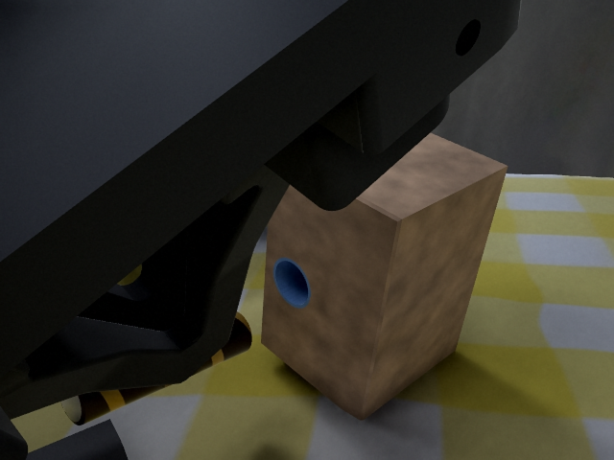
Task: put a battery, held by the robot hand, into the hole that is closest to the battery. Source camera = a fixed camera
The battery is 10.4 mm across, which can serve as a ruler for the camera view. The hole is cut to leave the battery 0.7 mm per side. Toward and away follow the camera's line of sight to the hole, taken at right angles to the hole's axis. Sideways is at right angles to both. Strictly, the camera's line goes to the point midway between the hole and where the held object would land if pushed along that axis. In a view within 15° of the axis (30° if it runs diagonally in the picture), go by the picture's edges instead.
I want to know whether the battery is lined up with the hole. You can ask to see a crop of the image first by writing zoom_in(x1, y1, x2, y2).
zoom_in(200, 220, 360, 380)
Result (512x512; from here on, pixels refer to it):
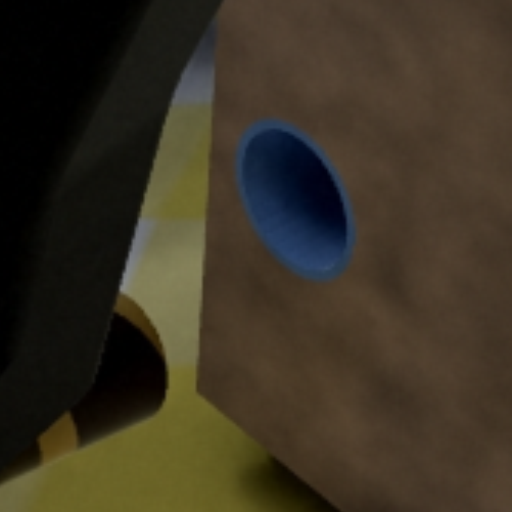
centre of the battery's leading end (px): [136, 349]
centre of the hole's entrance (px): [293, 200]
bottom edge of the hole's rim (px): [329, 268]
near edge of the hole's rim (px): [333, 178]
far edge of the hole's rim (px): [256, 221]
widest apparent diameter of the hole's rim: 152 px
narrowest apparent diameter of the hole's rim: 87 px
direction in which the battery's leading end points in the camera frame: [0.67, -0.19, 0.72]
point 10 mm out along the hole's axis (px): [195, 251]
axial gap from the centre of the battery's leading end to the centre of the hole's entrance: 14.3 mm
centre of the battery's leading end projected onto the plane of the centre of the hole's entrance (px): [275, 273]
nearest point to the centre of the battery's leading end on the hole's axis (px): [151, 274]
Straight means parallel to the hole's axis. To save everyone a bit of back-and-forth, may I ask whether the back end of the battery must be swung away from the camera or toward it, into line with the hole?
Away
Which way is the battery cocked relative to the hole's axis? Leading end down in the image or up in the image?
down
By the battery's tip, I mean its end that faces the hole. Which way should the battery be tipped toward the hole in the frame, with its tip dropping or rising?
rising
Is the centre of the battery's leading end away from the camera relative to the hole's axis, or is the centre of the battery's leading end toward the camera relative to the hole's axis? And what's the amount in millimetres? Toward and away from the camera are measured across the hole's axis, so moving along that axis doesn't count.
away, 7.0 mm
